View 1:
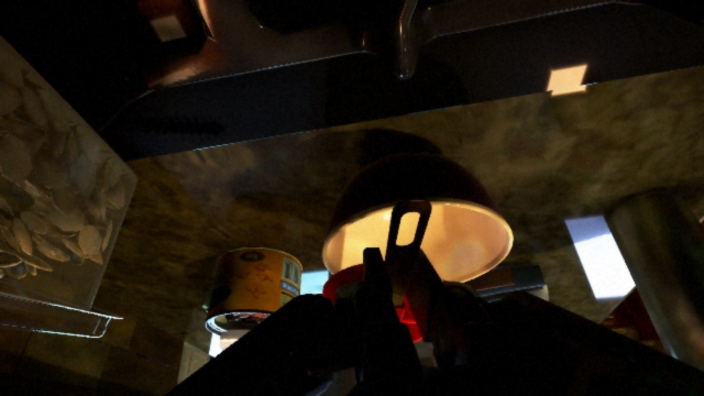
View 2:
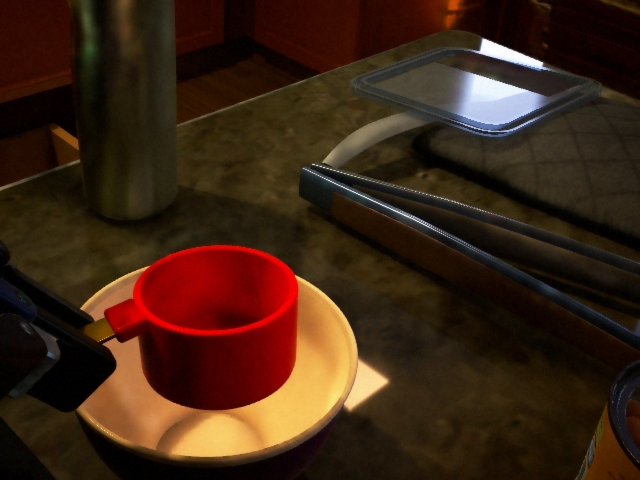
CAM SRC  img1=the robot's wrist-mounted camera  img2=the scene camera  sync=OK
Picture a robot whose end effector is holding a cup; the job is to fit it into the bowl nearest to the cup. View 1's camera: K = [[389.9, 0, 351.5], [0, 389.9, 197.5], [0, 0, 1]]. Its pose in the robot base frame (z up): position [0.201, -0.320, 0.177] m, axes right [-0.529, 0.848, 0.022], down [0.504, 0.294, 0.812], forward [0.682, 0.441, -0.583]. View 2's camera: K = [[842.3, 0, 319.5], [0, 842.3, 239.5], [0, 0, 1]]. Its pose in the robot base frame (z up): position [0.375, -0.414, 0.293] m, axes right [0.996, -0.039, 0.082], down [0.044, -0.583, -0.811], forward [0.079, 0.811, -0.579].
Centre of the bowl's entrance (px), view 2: [212, 344]
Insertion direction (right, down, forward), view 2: [-0.08, 0.81, 0.58]
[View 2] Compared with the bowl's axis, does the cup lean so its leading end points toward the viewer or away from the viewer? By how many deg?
6° toward
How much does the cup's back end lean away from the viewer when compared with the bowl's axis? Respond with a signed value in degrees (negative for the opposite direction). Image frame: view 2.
6
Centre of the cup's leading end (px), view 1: [369, 280]
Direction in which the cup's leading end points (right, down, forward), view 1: [-0.14, -0.81, 0.57]
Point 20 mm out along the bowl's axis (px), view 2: [212, 304]
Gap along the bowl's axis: 20.8 mm
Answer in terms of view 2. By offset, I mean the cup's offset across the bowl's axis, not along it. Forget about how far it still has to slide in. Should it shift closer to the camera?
No
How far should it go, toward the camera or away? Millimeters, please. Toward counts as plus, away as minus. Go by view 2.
-32.4 mm
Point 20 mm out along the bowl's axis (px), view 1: [419, 287]
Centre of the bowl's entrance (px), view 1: [415, 256]
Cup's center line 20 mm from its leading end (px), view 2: [217, 316]
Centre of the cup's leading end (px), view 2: [219, 364]
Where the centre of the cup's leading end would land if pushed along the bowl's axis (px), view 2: [219, 406]
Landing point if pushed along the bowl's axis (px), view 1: [367, 246]
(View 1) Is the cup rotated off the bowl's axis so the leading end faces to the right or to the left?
Left
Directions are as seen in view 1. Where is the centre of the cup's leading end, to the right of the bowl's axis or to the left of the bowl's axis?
Left
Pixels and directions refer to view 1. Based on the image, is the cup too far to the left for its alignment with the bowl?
Yes
